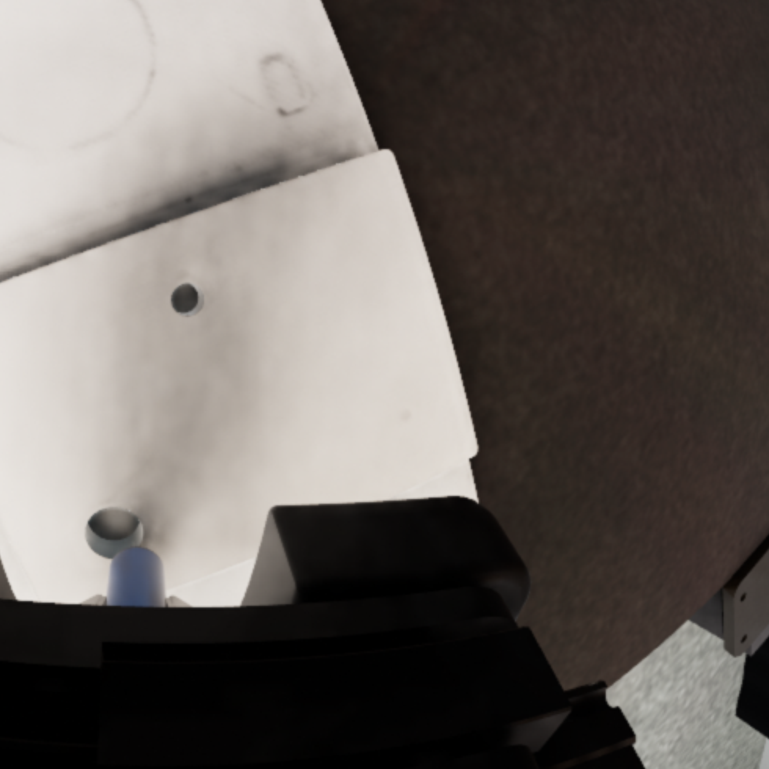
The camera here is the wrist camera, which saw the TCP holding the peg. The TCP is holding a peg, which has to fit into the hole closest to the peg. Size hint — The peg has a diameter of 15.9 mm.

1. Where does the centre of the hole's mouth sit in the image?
(114, 533)
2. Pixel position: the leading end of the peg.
(136, 570)
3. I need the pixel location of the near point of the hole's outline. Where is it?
(112, 507)
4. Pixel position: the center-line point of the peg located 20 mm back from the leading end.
(136, 602)
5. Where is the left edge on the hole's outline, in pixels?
(85, 535)
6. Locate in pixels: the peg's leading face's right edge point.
(164, 569)
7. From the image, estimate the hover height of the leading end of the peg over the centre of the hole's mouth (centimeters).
0.9 cm
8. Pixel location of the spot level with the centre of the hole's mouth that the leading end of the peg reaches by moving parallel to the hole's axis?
(135, 556)
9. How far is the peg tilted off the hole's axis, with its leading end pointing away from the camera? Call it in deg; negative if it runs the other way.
1.5
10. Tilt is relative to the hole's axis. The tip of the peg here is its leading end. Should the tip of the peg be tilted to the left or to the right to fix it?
The tip should be tilted to the left.
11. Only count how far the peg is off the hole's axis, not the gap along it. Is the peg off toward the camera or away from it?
away
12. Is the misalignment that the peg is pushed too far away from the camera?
Yes
